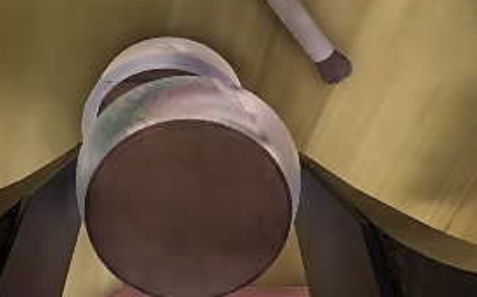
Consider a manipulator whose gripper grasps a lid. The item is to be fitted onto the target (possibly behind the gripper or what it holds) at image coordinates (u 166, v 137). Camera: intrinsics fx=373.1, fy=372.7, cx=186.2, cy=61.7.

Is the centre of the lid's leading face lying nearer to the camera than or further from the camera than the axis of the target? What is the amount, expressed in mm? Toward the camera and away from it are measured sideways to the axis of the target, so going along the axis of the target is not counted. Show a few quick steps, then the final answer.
Leading end at (188, 183), target at (166, 137)
Gap along the axis ≈ 37.3 mm
Pushed straight on, it lands at (188, 126)
Its miss has a component of 11.8 px nearer to the camera
Scale that way ≈ 2.0 px/mm
Offset = 11.8 / 2.0 = 5.9 mm
=> 5.9 mm nearer
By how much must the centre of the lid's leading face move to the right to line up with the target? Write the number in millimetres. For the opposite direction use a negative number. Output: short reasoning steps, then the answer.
Leading end at (188, 183), target at (166, 137)
Gap along the axis ≈ 37.3 mm
Pushed straight on, it lands at (188, 126)
Its miss has a component of 21.2 px to the right
Scale that way ≈ 2.31 px/mm
Offset = 21.2 / 2.31 = 9.2 mm
=> -9.2
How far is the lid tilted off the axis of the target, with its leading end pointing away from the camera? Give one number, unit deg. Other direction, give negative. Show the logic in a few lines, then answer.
Leading end at (188, 183)
10 mm back along its center line: (188, 201)
If it were straight, that would be at (187, 204)
The difference has a component of 3.2 px nearer to the camera
At about 2.57 px/mm, that's 3.2 / 2.57 = 1.2 mm
Its tail end leans asin(1.2 / 10) = 7° that way, so its leading end points further from the camera
=> 7
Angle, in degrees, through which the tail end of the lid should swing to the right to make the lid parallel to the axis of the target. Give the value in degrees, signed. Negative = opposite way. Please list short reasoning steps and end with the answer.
Leading end at (188, 183)
10 mm back along its center line: (188, 201)
If it were straight, that would be at (187, 204)
The difference has a component of 0.0 px to the right
At about 3.2 px/mm, that's 0.0 / 3.2 = 0.0 mm
Its tail end leans asin(0.0 / 10) = 0° that way
=> 0
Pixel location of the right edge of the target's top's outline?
(245, 142)
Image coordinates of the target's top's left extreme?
(87, 132)
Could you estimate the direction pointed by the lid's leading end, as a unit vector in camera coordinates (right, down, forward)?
[0.00, -0.23, 0.97]
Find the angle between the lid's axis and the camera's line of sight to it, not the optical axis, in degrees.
32
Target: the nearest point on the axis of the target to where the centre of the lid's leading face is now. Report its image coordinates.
(160, 195)
